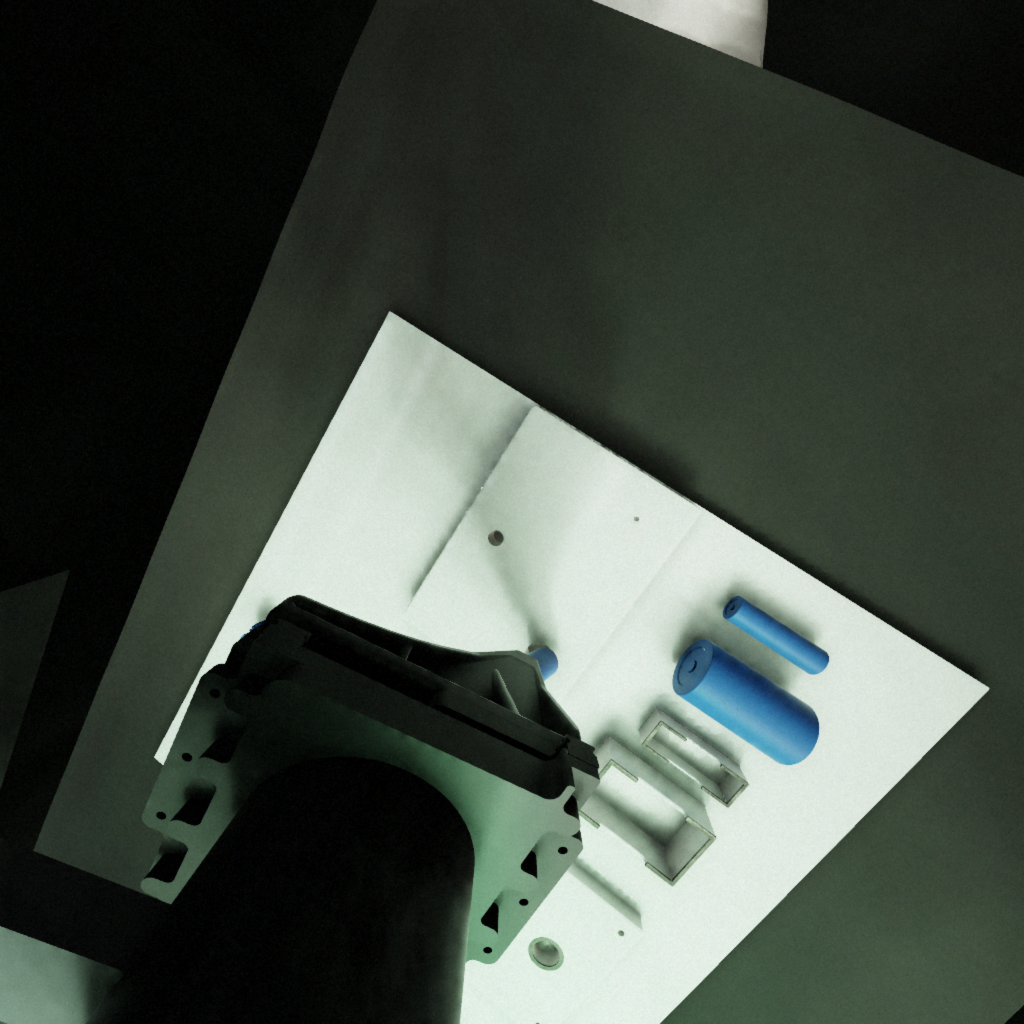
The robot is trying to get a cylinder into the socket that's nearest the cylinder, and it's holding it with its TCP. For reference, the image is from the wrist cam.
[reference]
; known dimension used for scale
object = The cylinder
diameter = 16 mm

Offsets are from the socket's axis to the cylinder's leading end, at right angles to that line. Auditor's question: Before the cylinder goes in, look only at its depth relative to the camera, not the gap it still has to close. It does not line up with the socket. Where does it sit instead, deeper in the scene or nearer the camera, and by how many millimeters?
Nearer the camera, 1.2 mm
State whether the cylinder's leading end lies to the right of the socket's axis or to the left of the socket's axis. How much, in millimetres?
right, 4.3 mm
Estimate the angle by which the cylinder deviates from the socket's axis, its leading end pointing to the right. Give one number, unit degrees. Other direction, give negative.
20
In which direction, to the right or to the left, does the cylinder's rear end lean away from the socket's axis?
left
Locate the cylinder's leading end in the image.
[545, 661]
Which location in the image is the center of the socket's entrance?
[538, 657]
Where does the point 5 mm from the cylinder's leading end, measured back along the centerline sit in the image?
[541, 663]
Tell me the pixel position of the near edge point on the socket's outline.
[542, 643]
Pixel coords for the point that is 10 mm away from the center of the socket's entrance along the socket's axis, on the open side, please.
[536, 665]
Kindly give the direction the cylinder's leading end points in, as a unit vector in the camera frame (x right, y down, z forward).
[0.49, 0.08, 0.87]
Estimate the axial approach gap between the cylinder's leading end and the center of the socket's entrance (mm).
5.2 mm
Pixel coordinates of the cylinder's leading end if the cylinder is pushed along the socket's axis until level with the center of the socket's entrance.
[546, 657]
